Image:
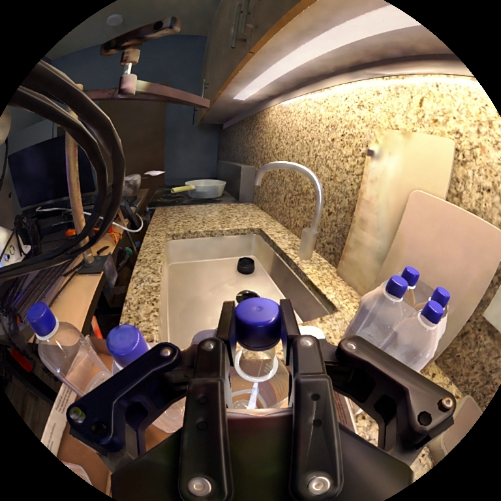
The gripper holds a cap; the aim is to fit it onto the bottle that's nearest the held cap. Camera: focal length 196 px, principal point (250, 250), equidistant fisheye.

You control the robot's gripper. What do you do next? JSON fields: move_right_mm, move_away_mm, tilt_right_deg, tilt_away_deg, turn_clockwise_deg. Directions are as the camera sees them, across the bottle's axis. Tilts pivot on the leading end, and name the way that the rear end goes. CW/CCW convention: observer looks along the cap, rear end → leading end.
{"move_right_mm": 2.3, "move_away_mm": -1.5, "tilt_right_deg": 8, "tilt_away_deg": -8, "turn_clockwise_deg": 0}
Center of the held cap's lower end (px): (258, 335)
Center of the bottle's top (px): (259, 349)
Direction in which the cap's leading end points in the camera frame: [0.04, 0.95, 0.32]
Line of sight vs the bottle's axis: 34°
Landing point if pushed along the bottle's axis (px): (256, 347)
